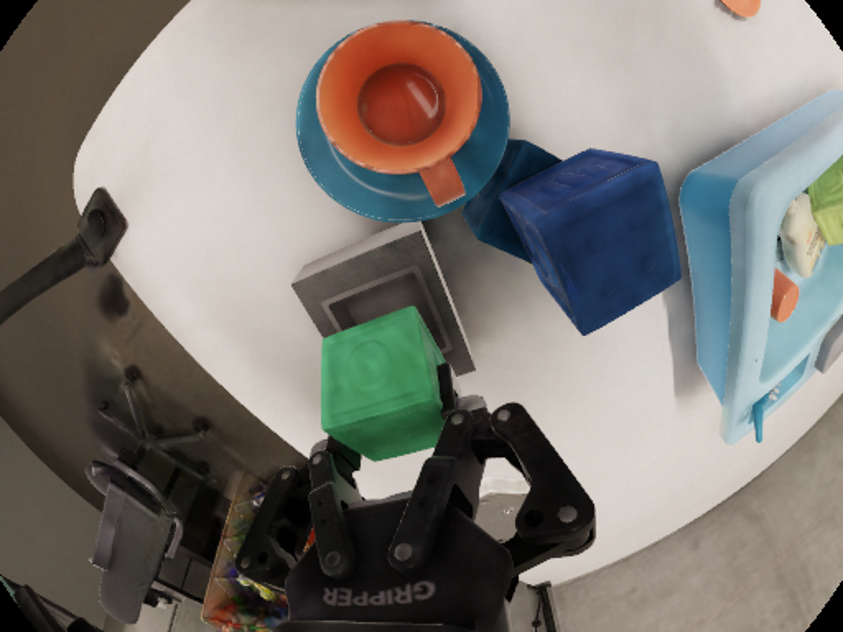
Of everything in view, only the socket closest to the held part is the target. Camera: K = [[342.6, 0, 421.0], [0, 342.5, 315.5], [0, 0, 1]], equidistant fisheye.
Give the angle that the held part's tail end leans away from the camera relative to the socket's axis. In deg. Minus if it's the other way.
16
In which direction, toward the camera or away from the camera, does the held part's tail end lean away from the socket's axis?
Away
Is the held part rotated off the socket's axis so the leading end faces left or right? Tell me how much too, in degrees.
Left, 9°
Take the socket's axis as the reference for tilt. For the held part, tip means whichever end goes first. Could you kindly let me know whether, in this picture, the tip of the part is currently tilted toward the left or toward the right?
The tip is tilted toward the left.
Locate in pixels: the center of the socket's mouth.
(388, 327)
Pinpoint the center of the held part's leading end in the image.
(386, 349)
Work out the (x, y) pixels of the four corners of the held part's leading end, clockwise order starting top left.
(320, 337), (414, 302), (445, 358), (366, 384)
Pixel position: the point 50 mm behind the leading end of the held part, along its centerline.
(397, 430)
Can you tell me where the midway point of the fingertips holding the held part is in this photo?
(398, 389)
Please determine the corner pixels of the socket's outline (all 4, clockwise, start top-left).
(327, 304), (414, 271), (447, 347), (368, 373)
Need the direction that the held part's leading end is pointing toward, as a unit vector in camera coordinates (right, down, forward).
[-0.16, -0.72, 0.67]
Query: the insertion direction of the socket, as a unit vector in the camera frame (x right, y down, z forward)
[-0.04, -0.50, 0.86]
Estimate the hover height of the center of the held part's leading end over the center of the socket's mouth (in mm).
22.1 mm
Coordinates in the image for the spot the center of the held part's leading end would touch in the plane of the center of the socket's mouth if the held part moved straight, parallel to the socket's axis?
(388, 328)
